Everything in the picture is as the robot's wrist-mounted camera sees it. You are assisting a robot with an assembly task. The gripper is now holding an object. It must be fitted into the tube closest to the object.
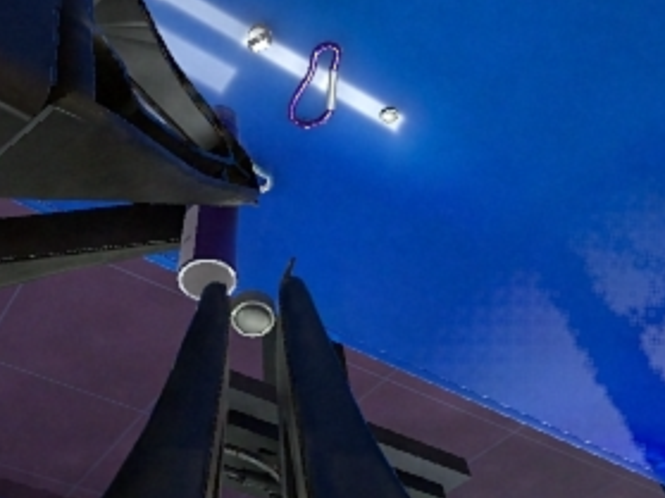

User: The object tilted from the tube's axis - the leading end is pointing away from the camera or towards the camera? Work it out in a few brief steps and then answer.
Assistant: If it were straight, the object would be seen about 52° from end-on
It's seen about 43° from end-on
Its rear end leans 52 - 43 = 9° towards the camera, so its leading end points away from the camera
Answer: away
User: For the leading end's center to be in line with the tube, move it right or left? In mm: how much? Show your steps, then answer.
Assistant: Leading end at [252, 307], tube at [207, 280]
Gap along the axis ≈ 8.3 mm
Pushed straight in, it lands at [252, 272]
Its miss has a component of 44.9 px right
Scale that way ≈ 4.82 px/mm
Offset = 44.9 / 4.82 = 9.3 mm
Answer: left, 9.3 mm
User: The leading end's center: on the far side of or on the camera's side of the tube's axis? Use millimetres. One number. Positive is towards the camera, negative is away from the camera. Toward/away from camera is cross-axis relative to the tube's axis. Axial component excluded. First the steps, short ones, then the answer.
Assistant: Leading end at [252, 307], tube at [207, 280]
Gap along the axis ≈ 8.3 mm
Pushed straight in, it lands at [252, 272]
Its miss has a component of 9.7 px towards the camera
Scale that way ≈ 3.39 px/mm
Offset = 9.7 / 3.39 = 2.9 mm
Answer: 2.9
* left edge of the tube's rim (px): [181, 279]
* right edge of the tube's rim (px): [233, 281]
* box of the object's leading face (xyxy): [230, 288, 275, 325]
